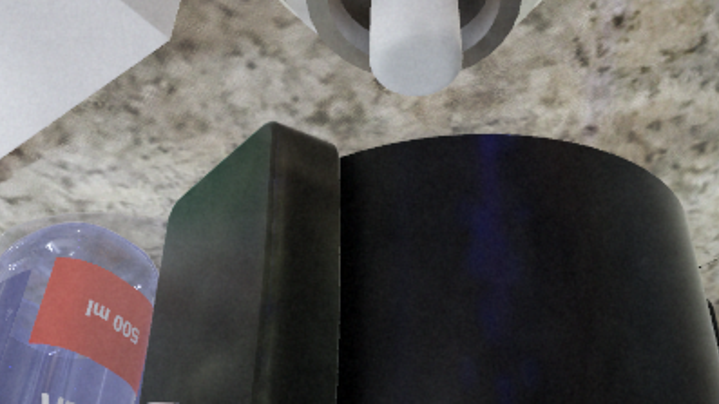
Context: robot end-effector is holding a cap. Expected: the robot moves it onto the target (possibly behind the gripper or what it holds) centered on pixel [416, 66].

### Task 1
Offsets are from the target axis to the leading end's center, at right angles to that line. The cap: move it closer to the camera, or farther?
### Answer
Closer
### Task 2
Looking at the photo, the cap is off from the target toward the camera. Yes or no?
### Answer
No
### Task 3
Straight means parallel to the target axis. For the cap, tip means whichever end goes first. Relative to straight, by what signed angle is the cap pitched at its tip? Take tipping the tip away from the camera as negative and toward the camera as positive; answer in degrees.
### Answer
+10°
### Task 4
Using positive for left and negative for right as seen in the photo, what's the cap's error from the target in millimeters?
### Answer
-4.2 mm
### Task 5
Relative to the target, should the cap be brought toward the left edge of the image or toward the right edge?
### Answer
It should be brought toward the left edge.
